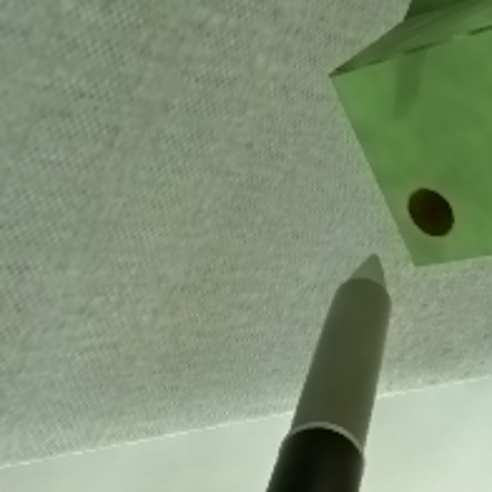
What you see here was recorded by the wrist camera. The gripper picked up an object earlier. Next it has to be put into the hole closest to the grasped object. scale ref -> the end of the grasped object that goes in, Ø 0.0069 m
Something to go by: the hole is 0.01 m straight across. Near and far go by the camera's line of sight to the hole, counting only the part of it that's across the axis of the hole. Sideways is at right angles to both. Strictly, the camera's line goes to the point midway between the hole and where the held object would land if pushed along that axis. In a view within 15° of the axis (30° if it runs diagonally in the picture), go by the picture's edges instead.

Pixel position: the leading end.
(374,258)

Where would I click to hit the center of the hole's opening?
(430,212)

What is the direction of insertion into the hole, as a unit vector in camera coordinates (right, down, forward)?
[0.51, -0.57, 0.64]

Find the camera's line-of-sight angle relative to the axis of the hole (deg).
43

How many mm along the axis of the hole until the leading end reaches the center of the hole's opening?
16.8 mm

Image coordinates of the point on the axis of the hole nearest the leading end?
(384,255)

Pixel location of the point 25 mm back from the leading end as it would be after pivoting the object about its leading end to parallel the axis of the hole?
(297,329)

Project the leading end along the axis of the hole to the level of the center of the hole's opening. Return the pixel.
(420,216)

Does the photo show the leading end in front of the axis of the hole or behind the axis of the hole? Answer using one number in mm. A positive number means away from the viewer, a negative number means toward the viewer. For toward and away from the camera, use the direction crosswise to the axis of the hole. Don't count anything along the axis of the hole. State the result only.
2.7

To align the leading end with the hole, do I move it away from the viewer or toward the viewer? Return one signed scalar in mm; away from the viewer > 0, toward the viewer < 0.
-2.7

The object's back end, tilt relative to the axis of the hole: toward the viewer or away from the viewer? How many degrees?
24° toward
